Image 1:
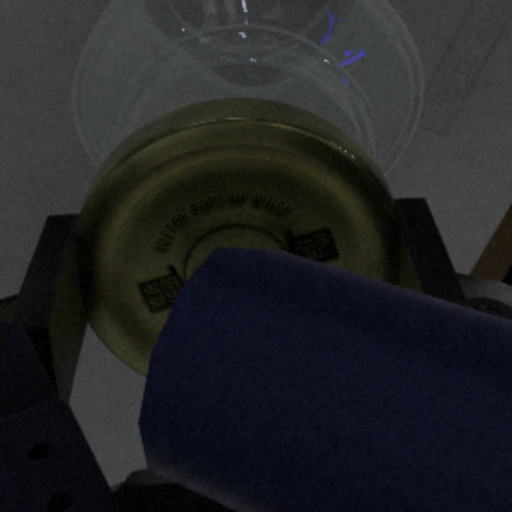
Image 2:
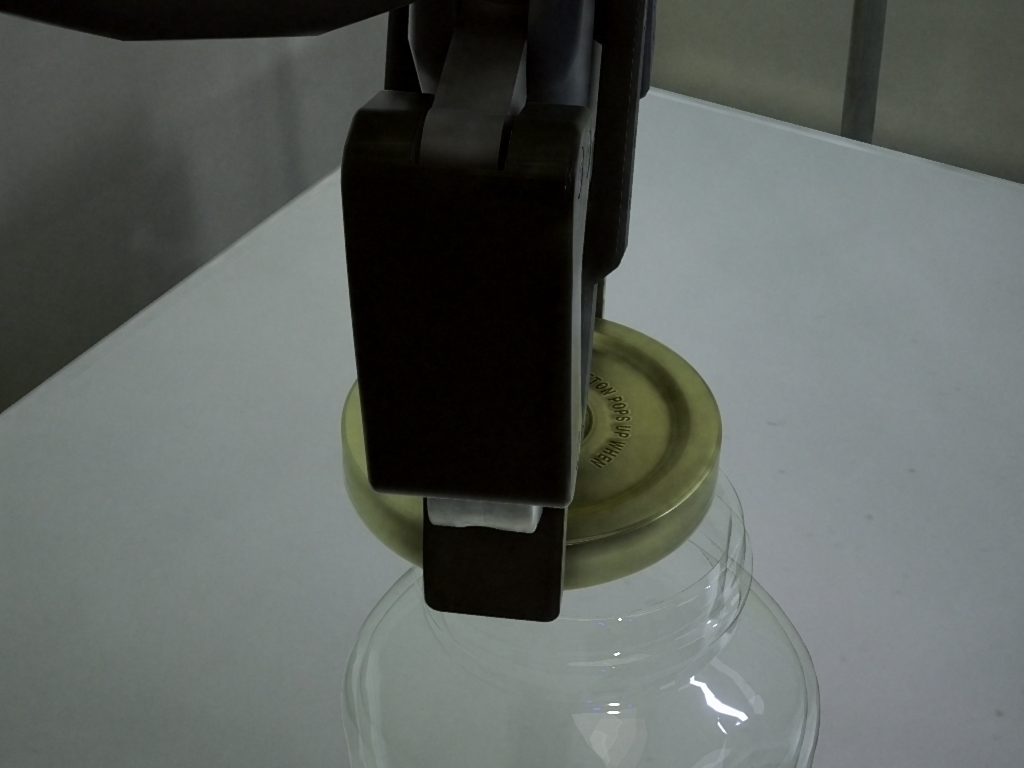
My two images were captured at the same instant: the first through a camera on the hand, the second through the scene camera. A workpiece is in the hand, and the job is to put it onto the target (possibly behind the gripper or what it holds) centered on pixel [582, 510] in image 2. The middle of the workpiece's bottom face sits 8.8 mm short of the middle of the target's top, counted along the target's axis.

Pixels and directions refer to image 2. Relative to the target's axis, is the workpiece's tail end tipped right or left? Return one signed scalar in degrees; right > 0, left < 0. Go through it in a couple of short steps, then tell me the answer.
Leading end at (530, 464)
10 mm back along its center line: (531, 419)
If it were straight, that would be at (530, 418)
The difference has a component of 1.2 px right
At about 5.82 px/mm, that's 1.2 / 5.82 = 0.2 mm
Its tail end leans asin(0.2 / 10) = 1° that way, so its leading end points left
So: 1
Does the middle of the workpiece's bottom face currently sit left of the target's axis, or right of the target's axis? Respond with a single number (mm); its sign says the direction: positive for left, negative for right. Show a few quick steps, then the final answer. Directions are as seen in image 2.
Leading end at (530, 464), target at (582, 510)
Gap along the axis ≈ 8.8 mm
Pushed straight on, it lands at (530, 502)
Its miss has a component of 52.0 px left
Scale that way ≈ 5.64 px/mm
Offset = 52.0 / 5.64 = 9.2 mm
So: 9.2
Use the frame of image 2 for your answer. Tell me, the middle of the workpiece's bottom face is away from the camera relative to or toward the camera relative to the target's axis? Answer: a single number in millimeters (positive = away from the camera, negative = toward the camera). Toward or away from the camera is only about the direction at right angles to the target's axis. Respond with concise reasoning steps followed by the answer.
Image 2: leading end at (530, 464), target at (582, 510)
Image 1: leading end at (239, 241), target at (243, 180)
Let g be the gap along the axis, d the offset away from image 2's camera, and s the offset to the right in image 2
s ≈ -9.2 mm
In image 2 it looks 8.0 mm out along the axis: 0.77 g + 0.64 d + 0.01 s = 8.0
In image 1 it looks -0.6 mm across the axis (right is positive): -0.99 d - 0.16 s = -0.6
Solving: g = 8.8 mm, d = 2.1 mm
So: 2.1
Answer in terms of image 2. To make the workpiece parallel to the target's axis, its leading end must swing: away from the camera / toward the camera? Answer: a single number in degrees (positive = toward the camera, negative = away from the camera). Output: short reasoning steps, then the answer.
Leading end at (530, 464)
10 mm back along its center line: (531, 419)
If it were straight, that would be at (530, 418)
The difference has a component of 0.7 px toward the camera
At about 3.52 px/mm, that's 0.7 / 3.52 = 0.2 mm
Its tail end leans asin(0.2 / 10) = 1° that way, so its leading end points away from the camera
So: 1
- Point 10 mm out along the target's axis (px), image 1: (242, 205)
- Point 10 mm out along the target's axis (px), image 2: (583, 466)
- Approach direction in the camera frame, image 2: [0.01, 0.81, 0.59]
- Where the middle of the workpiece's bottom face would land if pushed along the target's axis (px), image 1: (239, 218)
